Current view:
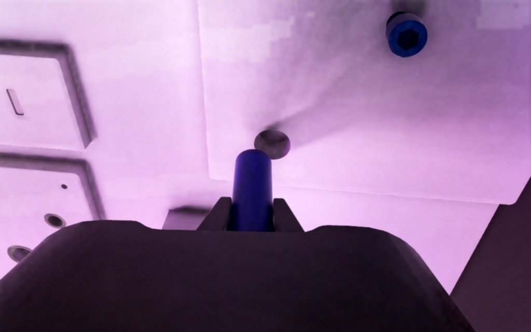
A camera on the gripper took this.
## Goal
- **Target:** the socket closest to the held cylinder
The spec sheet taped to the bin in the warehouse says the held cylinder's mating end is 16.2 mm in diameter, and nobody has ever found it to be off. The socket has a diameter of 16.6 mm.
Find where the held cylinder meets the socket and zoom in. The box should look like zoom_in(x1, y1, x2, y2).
zoom_in(190, 90, 350, 250)
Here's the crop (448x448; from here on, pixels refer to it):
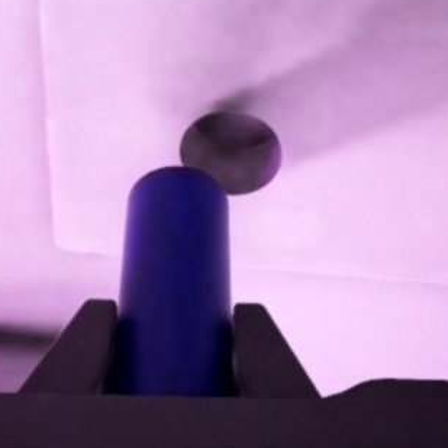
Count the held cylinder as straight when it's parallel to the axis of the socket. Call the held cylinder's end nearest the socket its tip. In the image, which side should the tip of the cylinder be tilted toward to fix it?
Right
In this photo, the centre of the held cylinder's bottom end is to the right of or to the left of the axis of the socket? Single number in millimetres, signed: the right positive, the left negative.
-7.1
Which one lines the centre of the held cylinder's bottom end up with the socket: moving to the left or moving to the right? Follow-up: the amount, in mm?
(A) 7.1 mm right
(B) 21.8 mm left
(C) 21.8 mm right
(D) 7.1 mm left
A
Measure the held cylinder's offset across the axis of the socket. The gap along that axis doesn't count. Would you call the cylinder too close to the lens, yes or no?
No
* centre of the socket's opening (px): (230, 154)
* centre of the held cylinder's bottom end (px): (178, 205)
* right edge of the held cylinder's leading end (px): (228, 210)
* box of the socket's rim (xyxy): [180, 111, 282, 195]
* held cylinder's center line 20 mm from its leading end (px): (174, 290)
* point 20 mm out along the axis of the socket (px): (220, 230)
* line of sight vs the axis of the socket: 35°
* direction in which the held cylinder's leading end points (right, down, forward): [0.01, -0.62, 0.79]
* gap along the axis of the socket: 11.8 mm
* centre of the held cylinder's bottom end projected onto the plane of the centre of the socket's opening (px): (186, 161)
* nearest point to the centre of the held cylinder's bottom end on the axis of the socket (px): (225, 197)
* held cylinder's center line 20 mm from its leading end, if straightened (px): (162, 289)
